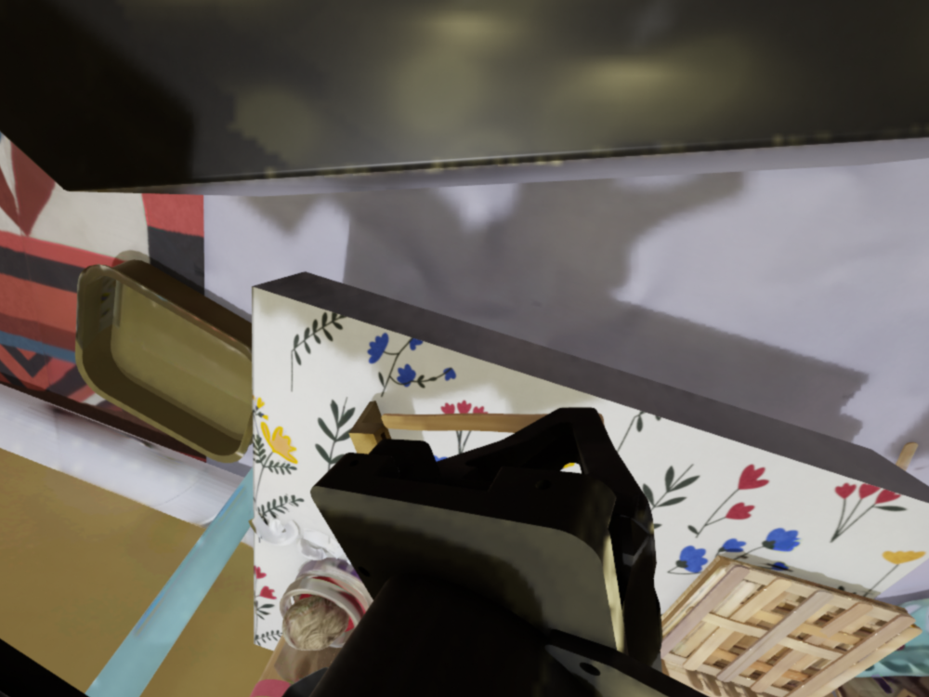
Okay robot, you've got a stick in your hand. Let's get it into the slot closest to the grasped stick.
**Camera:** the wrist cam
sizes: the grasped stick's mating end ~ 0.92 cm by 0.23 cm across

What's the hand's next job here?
Twist the stick 5 deg clockwise, as seen from its tail end. Shift the stick 11.5 mm down in the image and 16.8 mm away from the camera. Then slide it straight in.
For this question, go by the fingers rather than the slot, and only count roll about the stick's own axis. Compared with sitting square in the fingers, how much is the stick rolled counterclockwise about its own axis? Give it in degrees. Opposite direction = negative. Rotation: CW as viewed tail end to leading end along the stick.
0
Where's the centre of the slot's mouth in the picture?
x=385, y=440
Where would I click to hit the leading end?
x=383, y=421
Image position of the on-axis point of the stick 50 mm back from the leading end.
x=461, y=421
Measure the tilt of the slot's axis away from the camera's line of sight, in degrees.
49 deg
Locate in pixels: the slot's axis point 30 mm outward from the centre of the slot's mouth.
x=424, y=442
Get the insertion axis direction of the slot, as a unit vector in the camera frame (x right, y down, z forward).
[-0.76, -0.02, 0.64]
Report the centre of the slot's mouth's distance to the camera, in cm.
24.9 cm
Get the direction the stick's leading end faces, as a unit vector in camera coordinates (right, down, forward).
[-0.77, -0.02, 0.64]
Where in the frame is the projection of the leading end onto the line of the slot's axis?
x=401, y=441
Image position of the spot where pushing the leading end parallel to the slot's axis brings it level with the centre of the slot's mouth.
x=366, y=421
